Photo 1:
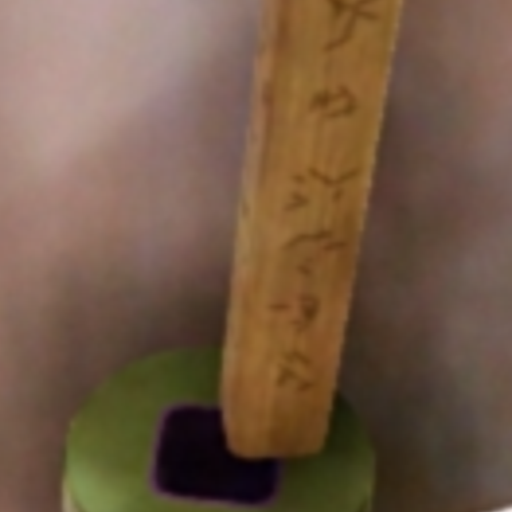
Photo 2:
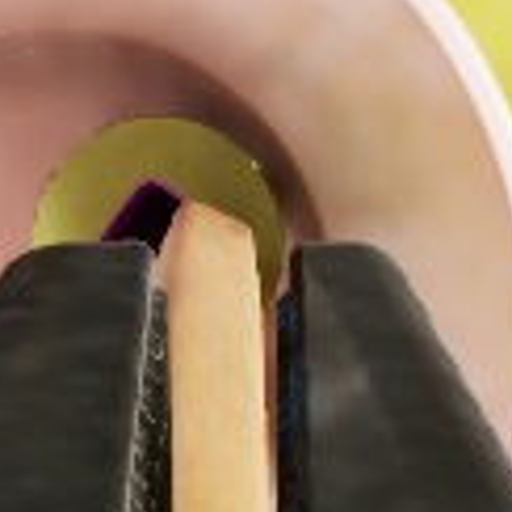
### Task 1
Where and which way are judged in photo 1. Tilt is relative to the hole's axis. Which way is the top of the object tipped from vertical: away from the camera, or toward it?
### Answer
toward
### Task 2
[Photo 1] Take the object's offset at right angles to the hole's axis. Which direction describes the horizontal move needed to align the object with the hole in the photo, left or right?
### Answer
Left
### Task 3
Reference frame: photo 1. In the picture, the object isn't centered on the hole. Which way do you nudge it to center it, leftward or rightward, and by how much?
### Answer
Leftward, 3.6 mm
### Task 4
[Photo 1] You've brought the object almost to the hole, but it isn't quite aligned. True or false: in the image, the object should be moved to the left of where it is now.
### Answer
True
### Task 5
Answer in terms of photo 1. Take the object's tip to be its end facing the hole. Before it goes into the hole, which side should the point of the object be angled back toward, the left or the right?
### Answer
It should be angled back toward the right.
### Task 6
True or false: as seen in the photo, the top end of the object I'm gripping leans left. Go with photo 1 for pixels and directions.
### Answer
False
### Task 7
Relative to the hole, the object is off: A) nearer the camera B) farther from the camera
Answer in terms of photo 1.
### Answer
B
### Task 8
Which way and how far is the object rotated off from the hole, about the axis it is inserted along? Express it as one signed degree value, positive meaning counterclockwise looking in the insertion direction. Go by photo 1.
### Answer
+14°
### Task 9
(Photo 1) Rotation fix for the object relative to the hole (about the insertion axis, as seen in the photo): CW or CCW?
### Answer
CW
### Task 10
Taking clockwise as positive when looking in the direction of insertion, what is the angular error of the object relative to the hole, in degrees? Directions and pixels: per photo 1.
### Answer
-14°
